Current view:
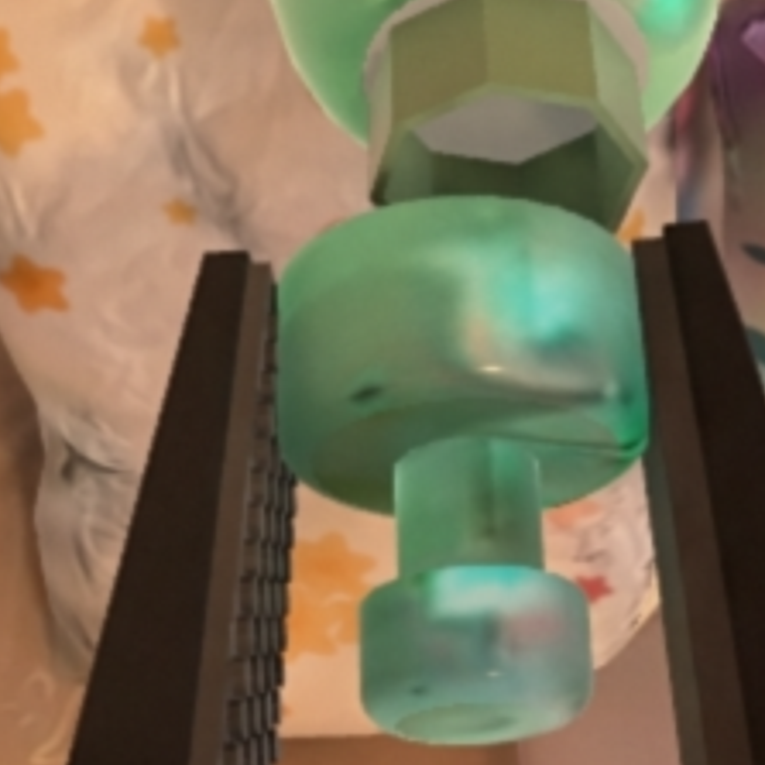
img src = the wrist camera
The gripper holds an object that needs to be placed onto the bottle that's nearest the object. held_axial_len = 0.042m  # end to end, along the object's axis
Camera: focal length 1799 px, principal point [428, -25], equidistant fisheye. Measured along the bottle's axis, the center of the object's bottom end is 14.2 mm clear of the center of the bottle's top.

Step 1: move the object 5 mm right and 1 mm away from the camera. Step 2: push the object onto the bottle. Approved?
Not yet. Tilt the object's back end 10.4° towards the camera, pivoting on its leading end. Then make that move, and slide it straight on.
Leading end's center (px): [457, 286]
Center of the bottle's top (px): [509, 183]
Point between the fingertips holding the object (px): [462, 333]
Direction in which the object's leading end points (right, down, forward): [-0.03, -0.78, 0.62]
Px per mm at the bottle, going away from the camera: 6.8
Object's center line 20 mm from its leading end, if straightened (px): [464, 464]
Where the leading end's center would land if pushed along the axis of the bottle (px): [453, 176]
